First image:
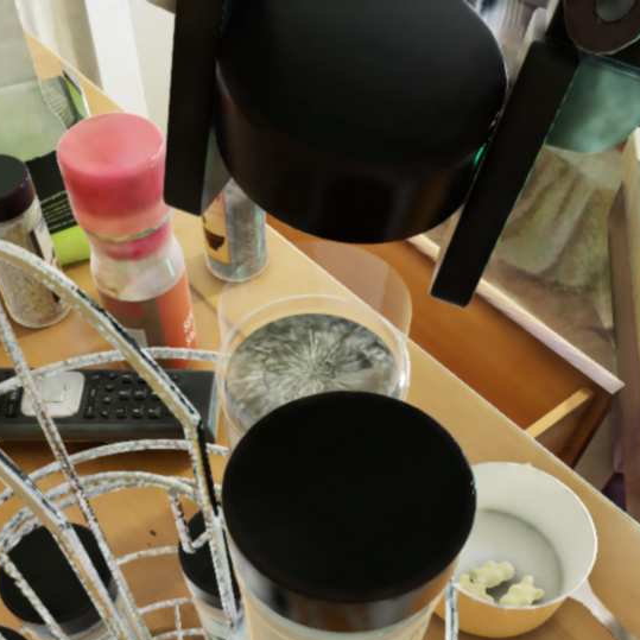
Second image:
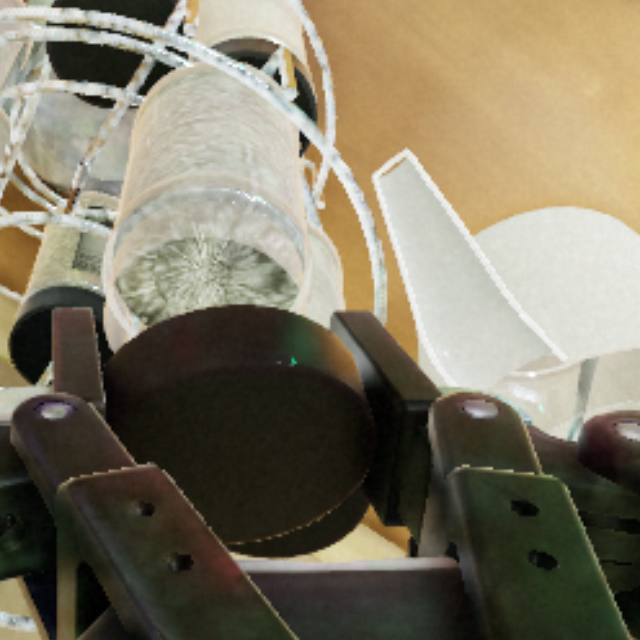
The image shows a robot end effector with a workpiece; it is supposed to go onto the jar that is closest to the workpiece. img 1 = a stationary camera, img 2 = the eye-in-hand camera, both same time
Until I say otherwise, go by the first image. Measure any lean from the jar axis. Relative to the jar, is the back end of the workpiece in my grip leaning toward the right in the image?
Yes
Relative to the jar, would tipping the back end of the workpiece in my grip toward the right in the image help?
No
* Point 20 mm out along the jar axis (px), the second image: (202, 341)
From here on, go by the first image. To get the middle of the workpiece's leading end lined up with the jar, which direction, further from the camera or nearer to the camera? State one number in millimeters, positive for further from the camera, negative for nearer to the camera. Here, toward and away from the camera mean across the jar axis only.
-4.8
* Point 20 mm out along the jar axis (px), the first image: (314, 283)
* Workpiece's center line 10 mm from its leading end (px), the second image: (231, 450)
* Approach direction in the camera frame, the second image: [0.14, -0.57, 0.81]
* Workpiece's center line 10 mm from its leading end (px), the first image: (362, 75)
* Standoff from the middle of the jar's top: 44.8 mm
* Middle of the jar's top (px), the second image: (206, 283)
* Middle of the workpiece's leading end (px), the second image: (223, 404)
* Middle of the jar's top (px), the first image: (312, 359)
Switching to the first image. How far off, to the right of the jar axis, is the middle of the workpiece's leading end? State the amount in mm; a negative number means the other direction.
4.9
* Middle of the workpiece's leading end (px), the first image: (349, 136)
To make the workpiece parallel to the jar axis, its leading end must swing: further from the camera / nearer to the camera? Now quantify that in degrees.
Nearer, 8°
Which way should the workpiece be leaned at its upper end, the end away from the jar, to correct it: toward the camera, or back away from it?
Back away from it
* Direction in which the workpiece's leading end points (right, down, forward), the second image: [-0.03, -0.66, 0.75]
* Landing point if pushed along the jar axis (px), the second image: (226, 261)
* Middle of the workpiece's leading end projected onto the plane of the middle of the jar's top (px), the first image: (335, 344)
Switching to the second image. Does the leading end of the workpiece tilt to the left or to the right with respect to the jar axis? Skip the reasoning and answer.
Left
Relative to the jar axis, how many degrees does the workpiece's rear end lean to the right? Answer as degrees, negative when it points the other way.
9
